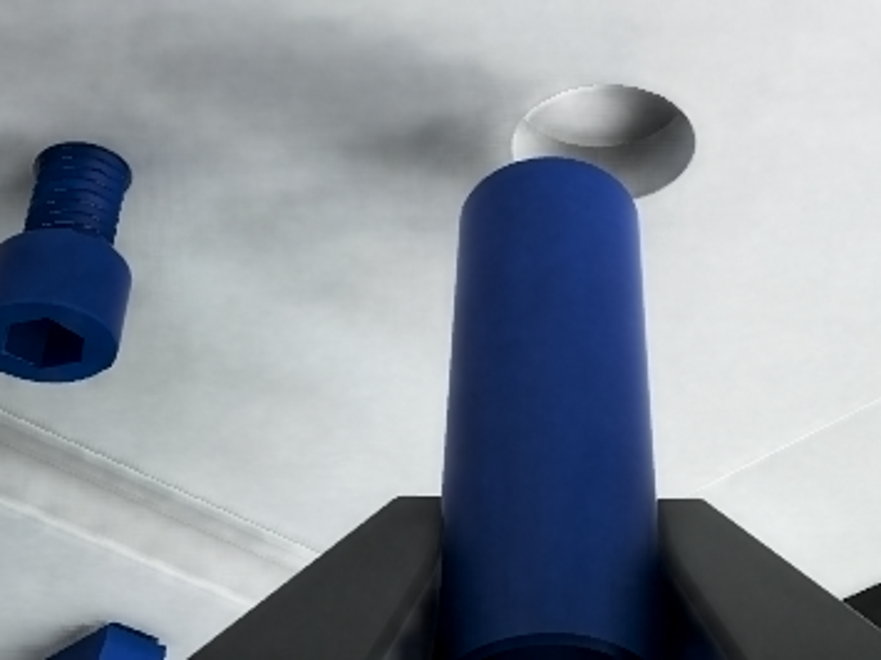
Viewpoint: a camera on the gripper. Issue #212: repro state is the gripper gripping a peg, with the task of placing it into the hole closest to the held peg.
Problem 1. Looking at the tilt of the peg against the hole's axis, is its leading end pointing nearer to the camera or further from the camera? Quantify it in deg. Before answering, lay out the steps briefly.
If it were straight, the peg would be seen about 52° from end-on
It's seen about 41° from end-on
Its rear end leans 52 - 41 = 11° nearer to the camera, so its leading end points further from the camera
=> 11° further
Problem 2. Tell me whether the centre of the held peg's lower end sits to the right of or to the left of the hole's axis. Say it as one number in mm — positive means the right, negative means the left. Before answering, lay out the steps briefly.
Leading end at [549, 223], hole at [604, 147]
Gap along the axis ≈ 11.2 mm
Pushed straight in, it lands at [548, 129]
Its miss has a component of 55.3 px to the left
Scale that way ≈ 10.56 px/mm
Offset = 55.3 / 10.56 = 5.2 mm
=> -5.2
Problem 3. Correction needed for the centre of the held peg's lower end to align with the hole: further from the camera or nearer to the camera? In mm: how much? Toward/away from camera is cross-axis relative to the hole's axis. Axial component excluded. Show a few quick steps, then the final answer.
Leading end at [549, 223], hole at [604, 147]
Gap along the axis ≈ 11.2 mm
Pushed straight in, it lands at [548, 129]
Its miss has a component of 20.3 px nearer to the camera
Scale that way ≈ 6.92 px/mm
Offset = 20.3 / 6.92 = 2.9 mm
=> 2.9 mm further
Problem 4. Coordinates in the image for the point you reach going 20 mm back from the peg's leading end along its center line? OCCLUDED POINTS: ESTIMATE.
[549, 389]
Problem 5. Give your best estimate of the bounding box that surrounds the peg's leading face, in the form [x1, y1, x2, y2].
[459, 153, 638, 289]
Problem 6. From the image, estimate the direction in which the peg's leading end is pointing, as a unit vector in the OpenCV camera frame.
[-0.04, -0.53, 0.84]
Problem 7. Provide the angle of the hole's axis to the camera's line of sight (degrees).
50
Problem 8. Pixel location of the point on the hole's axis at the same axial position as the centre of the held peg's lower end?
[608, 241]
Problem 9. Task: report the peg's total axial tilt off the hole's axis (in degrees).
11
